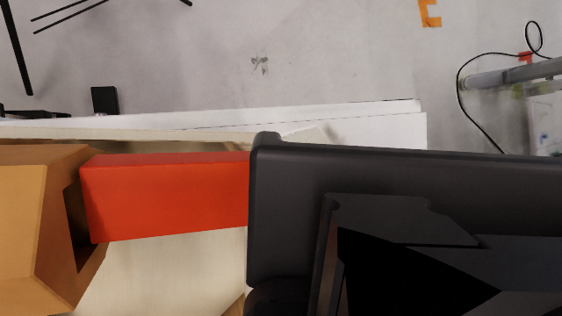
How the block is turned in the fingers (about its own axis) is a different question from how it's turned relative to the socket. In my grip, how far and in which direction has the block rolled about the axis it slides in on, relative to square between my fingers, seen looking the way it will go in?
3° clockwise
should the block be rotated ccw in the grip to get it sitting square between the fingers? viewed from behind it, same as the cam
yes
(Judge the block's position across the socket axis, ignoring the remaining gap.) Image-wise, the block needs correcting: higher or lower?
Lower
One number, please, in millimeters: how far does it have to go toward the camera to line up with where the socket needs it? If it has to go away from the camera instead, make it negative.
+1.3 mm
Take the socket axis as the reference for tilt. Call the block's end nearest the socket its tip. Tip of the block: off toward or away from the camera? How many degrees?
Toward, 2°
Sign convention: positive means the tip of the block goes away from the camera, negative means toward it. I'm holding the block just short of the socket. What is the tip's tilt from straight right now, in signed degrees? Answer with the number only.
-2
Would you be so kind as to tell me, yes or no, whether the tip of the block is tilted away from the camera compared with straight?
No
